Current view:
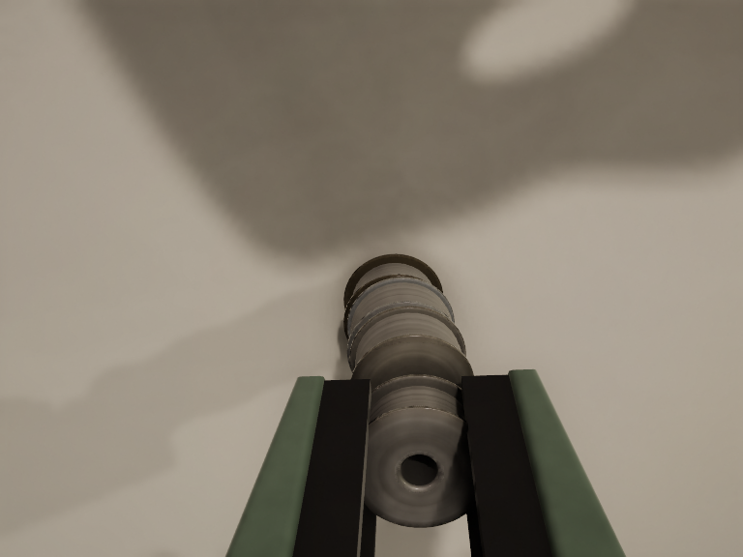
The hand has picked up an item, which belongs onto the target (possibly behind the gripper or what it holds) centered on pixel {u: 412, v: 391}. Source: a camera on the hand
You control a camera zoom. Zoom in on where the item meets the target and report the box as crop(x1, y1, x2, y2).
crop(310, 280, 540, 510)
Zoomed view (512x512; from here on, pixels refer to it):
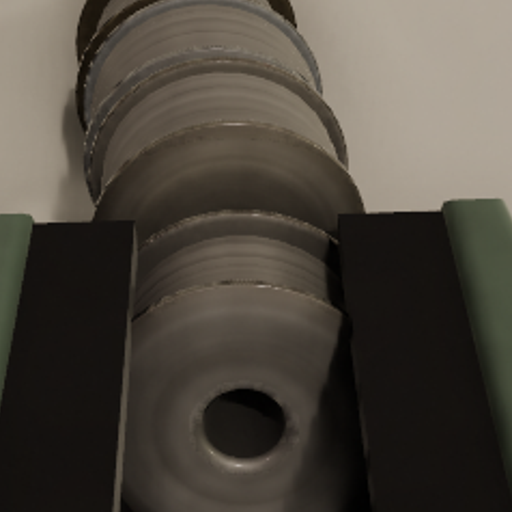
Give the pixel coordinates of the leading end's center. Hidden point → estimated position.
(241, 334)
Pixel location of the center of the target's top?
(229, 248)
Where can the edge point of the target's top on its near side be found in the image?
(212, 128)
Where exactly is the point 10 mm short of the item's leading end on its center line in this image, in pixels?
(243, 412)
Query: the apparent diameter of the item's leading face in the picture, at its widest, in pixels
289
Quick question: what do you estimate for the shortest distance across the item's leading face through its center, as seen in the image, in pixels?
249
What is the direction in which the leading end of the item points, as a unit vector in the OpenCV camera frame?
[0.05, -0.34, 0.94]
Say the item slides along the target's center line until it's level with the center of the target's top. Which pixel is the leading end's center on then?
(234, 288)
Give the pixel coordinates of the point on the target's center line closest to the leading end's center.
(236, 293)
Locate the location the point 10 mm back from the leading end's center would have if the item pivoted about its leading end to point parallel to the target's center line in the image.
(254, 425)
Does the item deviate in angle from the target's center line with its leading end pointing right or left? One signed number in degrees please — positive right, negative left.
4
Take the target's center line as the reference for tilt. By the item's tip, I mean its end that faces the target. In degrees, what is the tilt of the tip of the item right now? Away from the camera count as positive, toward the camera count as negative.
+7°
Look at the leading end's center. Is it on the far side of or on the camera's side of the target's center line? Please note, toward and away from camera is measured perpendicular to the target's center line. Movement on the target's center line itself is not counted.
far side
